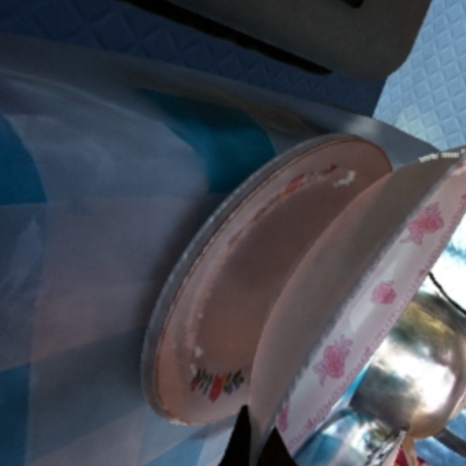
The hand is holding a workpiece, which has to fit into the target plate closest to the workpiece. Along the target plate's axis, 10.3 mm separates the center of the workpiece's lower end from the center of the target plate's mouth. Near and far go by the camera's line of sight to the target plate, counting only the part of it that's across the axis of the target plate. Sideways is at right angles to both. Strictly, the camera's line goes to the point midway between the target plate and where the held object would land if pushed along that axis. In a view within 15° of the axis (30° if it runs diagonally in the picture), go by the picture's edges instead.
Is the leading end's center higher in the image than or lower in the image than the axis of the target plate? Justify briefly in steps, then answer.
Leading end at (328, 272), target plate at (297, 294)
Gap along the axis ≈ 10.3 mm
Pushed straight in, it lands at (313, 262)
Its miss has a component of 35.4 px toward the top of the picture
Scale that way ≈ 1.86 px/mm
Offset = 35.4 / 1.86 = 19.0 mm
=> Higher
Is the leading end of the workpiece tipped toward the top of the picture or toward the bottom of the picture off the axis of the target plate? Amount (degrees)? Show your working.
Leading end at (328, 272)
30 mm back along its center line: (377, 308)
If it were straight, that would be at (377, 306)
The difference has a component of 0.7 px toward the bottom of the picture
At about 2.09 px/mm, that's 0.7 / 2.09 = 0.3 mm
Its tail end leans asin(0.3 / 30) = 1° that way, so its leading end points toward the top of the picture
=> Up, 1°
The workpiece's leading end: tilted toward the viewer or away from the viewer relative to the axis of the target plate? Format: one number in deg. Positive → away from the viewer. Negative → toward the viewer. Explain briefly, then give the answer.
If it were straight, the workpiece would be seen about 68° from end-on
It's seen about 74° from end-on
Its tail end leans 74 - 68 = 6° away from the viewer, so its leading end points toward the viewer
=> -6
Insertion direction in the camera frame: [-0.70, -0.46, 0.54]
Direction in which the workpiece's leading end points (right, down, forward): [-0.74, -0.51, 0.44]
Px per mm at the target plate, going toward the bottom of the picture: 1.8
